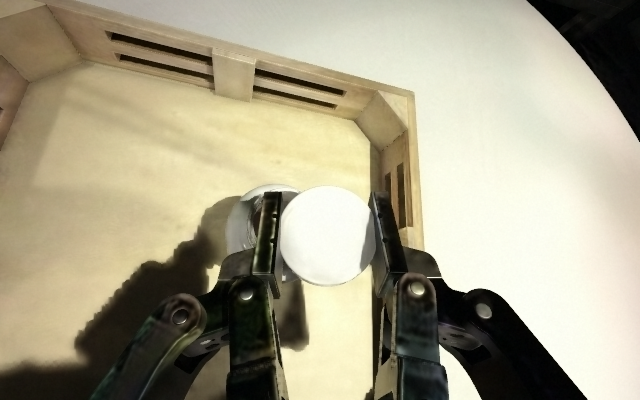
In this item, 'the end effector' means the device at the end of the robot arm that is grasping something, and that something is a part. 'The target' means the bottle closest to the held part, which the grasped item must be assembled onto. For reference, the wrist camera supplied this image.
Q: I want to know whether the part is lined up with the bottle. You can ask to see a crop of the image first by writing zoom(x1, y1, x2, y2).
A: zoom(200, 120, 430, 350)
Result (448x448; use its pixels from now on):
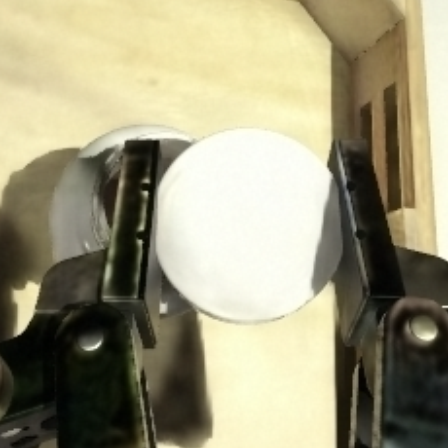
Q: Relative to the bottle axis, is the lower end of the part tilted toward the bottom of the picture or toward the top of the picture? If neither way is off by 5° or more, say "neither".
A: neither
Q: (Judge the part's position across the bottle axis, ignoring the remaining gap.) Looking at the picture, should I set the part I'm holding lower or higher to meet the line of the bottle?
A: higher
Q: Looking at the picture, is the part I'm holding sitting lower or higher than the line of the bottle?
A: lower
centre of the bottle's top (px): (170, 199)
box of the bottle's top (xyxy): [96, 130, 239, 274]
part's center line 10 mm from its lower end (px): (248, 219)
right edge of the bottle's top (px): (240, 204)
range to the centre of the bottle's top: 13.1 cm
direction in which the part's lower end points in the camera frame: [-0.02, 0.32, 0.95]
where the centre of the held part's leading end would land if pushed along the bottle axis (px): (228, 237)
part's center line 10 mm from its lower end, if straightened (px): (261, 222)
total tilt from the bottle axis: 16°
